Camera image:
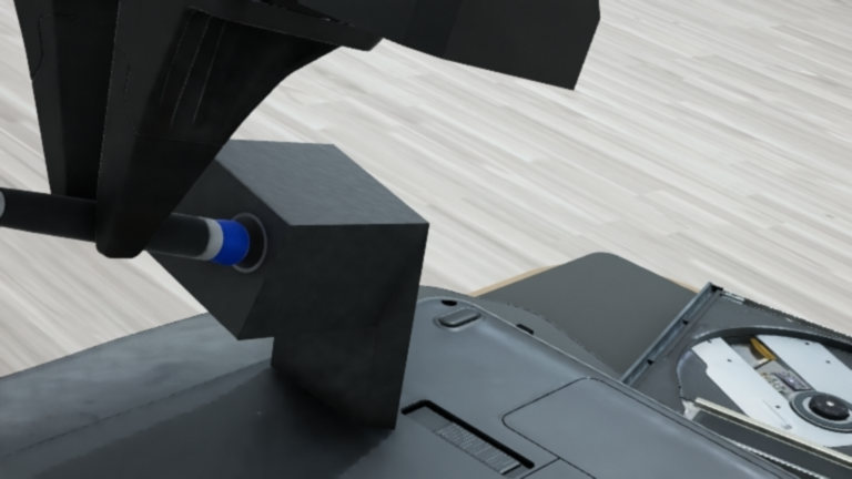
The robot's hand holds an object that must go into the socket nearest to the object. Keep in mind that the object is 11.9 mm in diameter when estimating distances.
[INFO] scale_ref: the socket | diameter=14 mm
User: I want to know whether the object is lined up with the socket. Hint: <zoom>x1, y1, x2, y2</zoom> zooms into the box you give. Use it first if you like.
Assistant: <zoom>100, 130, 280, 310</zoom>
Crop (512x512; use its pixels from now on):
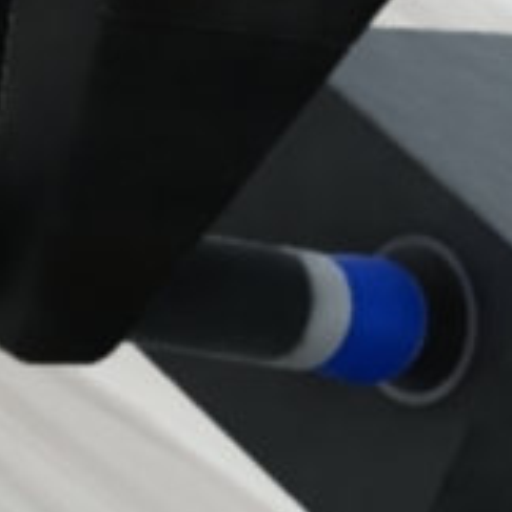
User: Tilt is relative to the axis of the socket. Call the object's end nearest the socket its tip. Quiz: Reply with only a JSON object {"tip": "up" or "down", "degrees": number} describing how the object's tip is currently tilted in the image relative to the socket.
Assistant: {"tip": "down", "degrees": 7}
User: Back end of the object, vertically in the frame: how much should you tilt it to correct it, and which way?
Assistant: 7°, down
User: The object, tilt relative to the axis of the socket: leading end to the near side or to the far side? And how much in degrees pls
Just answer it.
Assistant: far side, 6°
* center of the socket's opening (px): (414, 319)
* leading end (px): (386, 323)
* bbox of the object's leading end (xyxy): [339, 263, 434, 383]
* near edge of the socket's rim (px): (468, 317)
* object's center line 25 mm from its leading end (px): (205, 295)
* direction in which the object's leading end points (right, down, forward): [0.53, 0.10, 0.84]
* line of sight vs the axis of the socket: 45°
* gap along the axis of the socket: 4.4 mm
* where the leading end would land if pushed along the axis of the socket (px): (420, 322)
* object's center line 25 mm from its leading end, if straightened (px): (184, 329)
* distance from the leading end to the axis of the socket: 0.8 mm
